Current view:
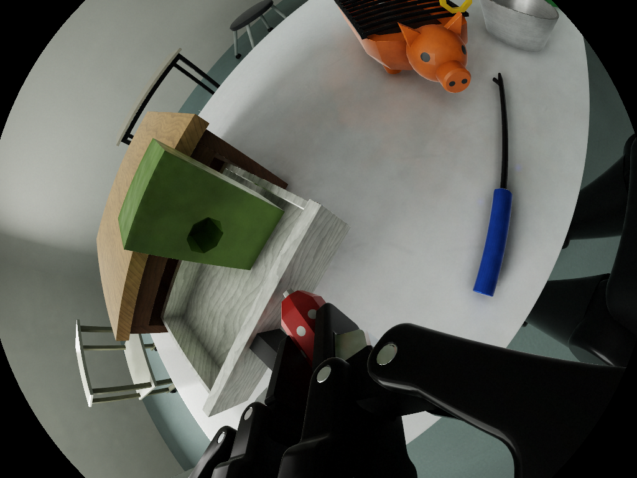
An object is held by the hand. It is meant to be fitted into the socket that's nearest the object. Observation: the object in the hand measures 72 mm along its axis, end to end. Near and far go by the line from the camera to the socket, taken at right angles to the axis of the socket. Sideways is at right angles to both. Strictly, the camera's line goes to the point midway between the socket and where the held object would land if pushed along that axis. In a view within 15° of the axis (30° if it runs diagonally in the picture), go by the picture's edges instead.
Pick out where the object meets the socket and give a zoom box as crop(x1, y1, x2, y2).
crop(130, 140, 360, 370)
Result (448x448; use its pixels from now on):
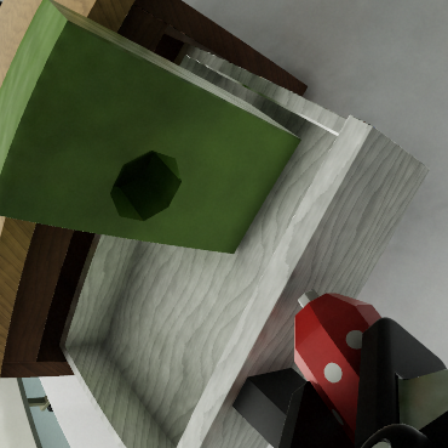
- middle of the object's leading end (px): (306, 295)
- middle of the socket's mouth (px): (147, 187)
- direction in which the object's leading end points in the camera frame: [-0.58, -0.68, 0.45]
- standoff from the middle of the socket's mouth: 55.5 mm
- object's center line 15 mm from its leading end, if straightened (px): (348, 333)
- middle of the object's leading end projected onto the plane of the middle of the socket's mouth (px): (195, 186)
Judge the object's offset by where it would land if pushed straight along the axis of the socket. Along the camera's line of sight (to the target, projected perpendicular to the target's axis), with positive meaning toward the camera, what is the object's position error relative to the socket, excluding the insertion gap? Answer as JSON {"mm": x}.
{"mm": -13.7}
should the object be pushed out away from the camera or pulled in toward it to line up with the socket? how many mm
pulled in toward the camera, 13.7 mm
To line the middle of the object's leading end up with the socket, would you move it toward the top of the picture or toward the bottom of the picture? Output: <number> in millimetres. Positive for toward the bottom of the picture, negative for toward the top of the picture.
+11.5
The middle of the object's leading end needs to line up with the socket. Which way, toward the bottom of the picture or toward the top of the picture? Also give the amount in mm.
down, 11.5 mm
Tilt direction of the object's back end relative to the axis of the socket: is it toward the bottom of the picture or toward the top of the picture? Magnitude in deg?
down, 12°
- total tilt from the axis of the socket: 13°
